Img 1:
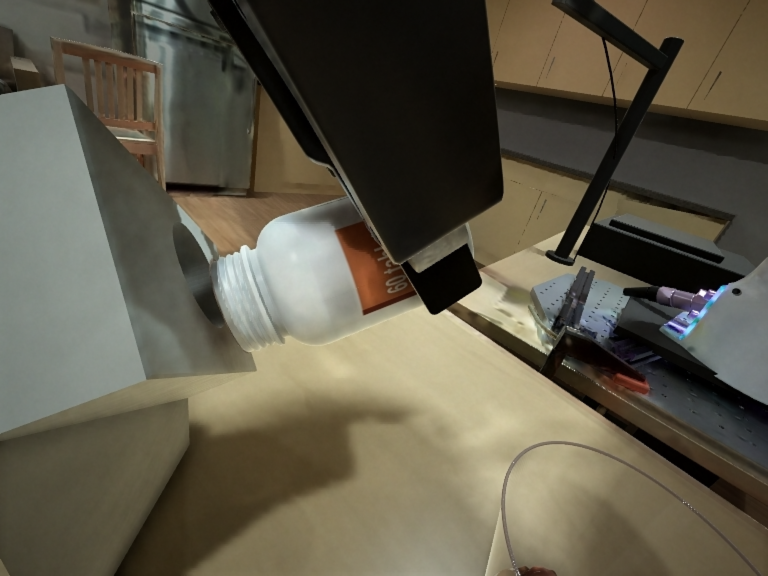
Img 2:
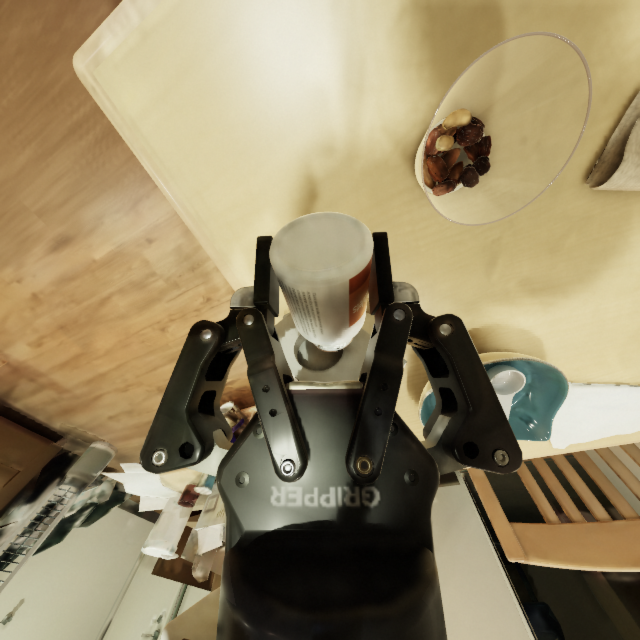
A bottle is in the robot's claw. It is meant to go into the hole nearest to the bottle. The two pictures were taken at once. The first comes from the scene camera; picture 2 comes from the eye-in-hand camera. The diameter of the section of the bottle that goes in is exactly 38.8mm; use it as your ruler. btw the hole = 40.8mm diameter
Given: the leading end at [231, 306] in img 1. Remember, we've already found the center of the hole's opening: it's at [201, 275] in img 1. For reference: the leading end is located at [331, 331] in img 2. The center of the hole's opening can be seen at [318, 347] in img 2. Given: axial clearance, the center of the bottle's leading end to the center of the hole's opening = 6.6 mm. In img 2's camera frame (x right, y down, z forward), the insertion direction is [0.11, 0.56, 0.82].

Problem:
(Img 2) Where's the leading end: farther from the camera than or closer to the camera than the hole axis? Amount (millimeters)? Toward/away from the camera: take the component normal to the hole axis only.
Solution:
farther, 7.9 mm
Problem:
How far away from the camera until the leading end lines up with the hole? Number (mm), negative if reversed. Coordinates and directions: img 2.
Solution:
-7.9
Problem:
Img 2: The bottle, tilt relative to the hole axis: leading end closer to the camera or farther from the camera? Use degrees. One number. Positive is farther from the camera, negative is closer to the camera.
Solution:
+1
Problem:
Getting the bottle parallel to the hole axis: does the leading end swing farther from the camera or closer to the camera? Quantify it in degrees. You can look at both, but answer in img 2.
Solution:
closer, 1°
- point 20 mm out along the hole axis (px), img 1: [256, 258]
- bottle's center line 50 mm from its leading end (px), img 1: [359, 261]
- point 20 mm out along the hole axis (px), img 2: [315, 334]
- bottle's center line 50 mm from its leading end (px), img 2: [326, 290]
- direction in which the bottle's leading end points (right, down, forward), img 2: [0.11, 0.55, 0.83]
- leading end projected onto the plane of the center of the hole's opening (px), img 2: [332, 335]
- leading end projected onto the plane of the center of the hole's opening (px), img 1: [212, 313]
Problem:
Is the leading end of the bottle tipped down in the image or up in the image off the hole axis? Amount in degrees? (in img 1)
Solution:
down, 1°
